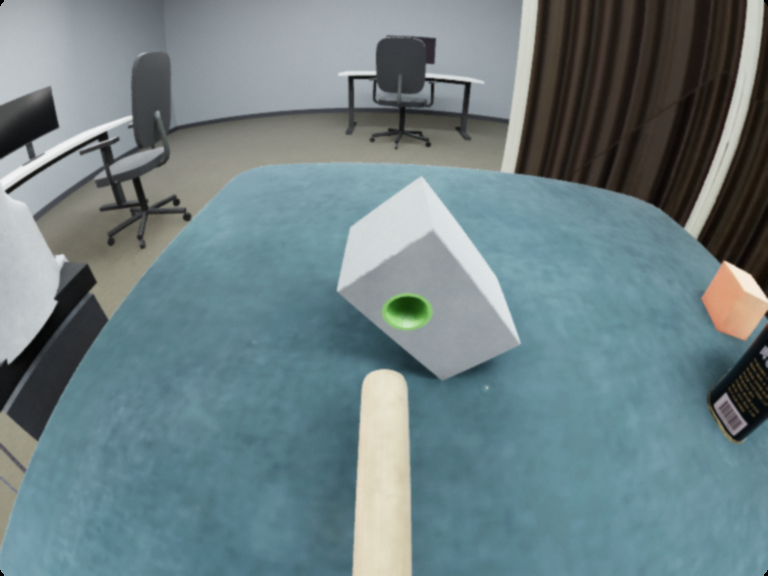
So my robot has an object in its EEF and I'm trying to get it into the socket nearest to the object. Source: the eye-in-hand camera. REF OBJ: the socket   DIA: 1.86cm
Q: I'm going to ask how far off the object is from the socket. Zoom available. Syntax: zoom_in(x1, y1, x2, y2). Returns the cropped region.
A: zoom_in(200, 220, 530, 550)
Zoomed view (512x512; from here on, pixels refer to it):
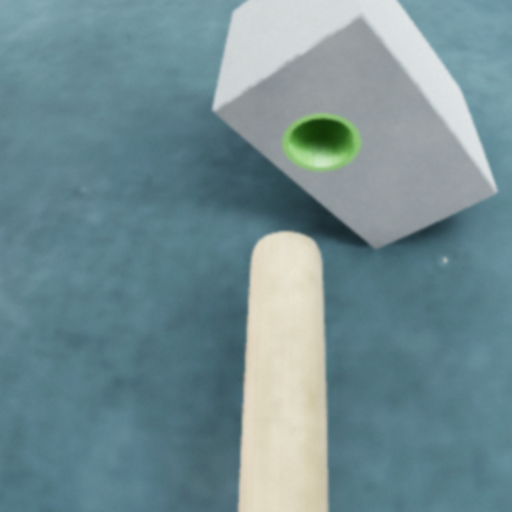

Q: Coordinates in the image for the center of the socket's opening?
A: (321, 143)

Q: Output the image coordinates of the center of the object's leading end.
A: (286, 245)

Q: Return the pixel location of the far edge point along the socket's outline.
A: (321, 167)

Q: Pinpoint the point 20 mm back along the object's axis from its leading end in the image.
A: (285, 323)

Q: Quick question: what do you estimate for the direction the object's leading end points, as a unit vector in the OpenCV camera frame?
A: [0.02, -0.62, 0.78]

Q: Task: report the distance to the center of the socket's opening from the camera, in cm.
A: 14.0 cm

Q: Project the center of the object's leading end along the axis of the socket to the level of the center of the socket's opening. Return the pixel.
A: (289, 139)

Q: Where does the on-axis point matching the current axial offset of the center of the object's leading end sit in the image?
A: (326, 249)

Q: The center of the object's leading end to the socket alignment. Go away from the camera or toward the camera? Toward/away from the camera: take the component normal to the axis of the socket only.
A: Away

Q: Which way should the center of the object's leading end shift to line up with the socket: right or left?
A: Right

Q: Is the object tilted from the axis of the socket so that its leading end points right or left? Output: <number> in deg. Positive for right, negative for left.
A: 0
